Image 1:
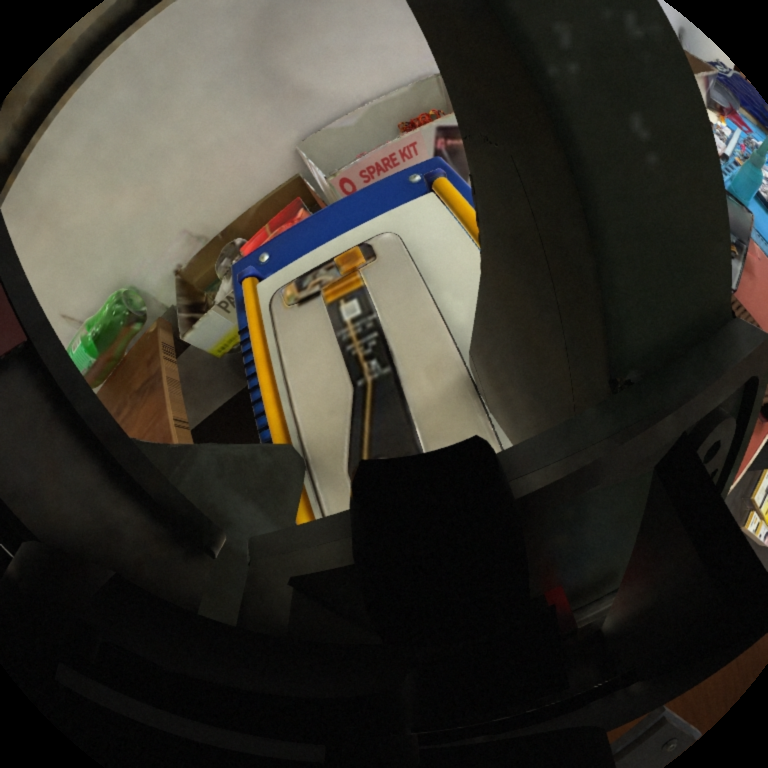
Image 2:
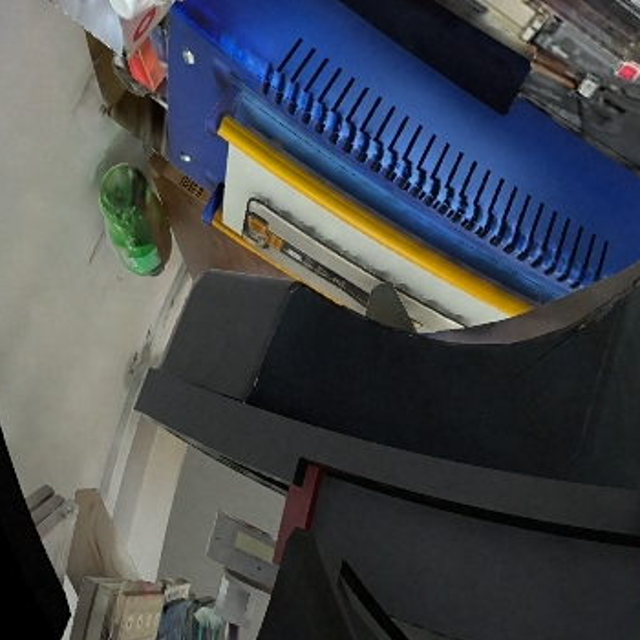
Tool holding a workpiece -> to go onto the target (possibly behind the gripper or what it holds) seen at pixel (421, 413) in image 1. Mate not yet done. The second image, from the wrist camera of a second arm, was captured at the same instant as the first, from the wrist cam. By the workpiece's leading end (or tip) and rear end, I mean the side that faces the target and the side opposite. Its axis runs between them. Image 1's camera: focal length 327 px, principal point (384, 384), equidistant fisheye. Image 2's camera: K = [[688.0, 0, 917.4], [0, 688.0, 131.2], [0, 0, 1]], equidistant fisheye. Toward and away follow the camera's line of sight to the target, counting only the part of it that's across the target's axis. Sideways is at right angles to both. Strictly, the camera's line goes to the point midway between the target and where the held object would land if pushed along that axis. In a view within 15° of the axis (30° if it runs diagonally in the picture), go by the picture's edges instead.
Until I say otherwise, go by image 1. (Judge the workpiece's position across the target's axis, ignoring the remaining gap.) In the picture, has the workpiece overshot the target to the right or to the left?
It has overshot to the left.
